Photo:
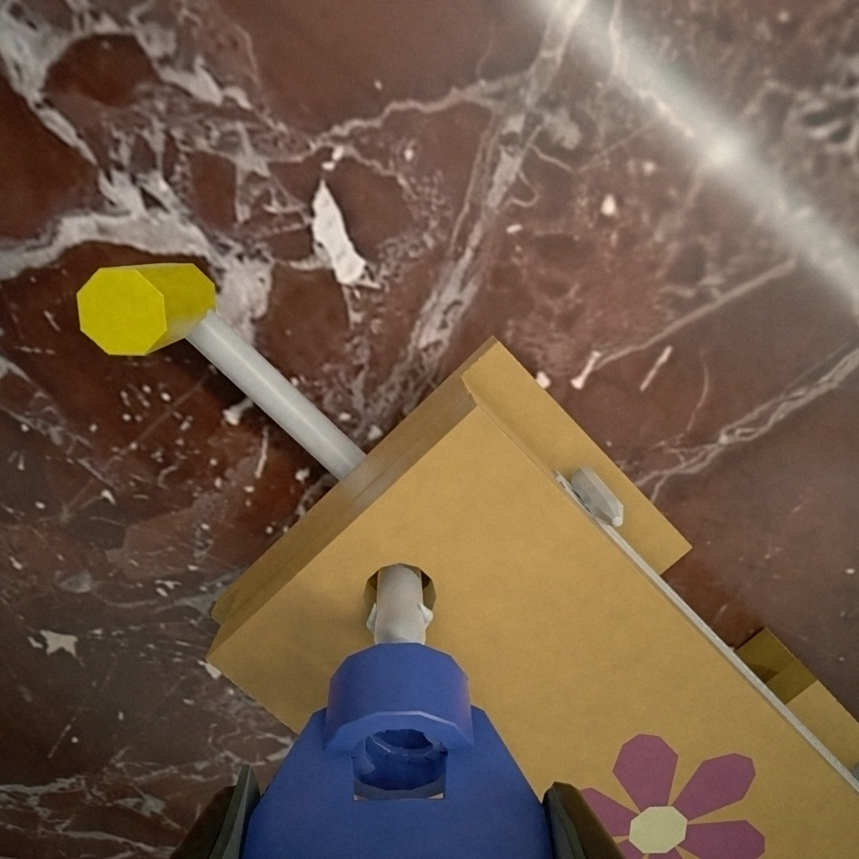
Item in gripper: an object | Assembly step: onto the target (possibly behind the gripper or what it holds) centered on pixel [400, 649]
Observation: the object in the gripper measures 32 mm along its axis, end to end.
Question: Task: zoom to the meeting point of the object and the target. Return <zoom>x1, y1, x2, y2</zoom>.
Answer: <zoom>190, 459, 590, 859</zoom>
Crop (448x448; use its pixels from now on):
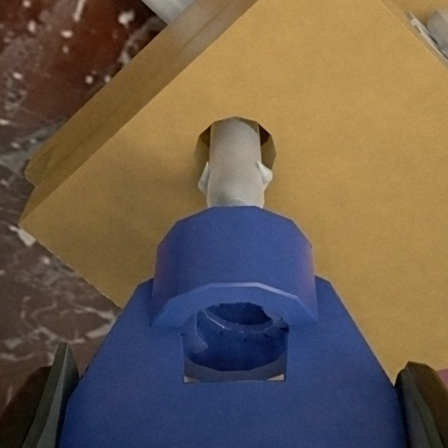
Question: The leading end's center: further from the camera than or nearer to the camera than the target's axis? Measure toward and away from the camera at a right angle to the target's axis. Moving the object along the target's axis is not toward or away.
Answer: nearer
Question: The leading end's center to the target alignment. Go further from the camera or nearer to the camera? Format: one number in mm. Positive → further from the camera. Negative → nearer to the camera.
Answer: 2.6
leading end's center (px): (234, 255)
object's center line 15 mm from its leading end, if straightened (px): (235, 333)
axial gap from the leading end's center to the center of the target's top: 14.3 mm
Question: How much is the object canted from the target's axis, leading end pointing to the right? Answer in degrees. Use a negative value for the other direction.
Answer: 0
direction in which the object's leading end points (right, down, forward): [-0.03, -0.52, 0.85]
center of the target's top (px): (235, 212)
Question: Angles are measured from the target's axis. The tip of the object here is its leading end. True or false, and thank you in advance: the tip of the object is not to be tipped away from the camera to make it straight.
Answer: False
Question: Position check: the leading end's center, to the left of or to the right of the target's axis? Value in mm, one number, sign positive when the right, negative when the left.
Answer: -0.2
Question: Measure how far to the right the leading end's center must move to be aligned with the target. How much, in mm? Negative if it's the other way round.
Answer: 0.2
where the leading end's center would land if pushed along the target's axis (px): (234, 198)
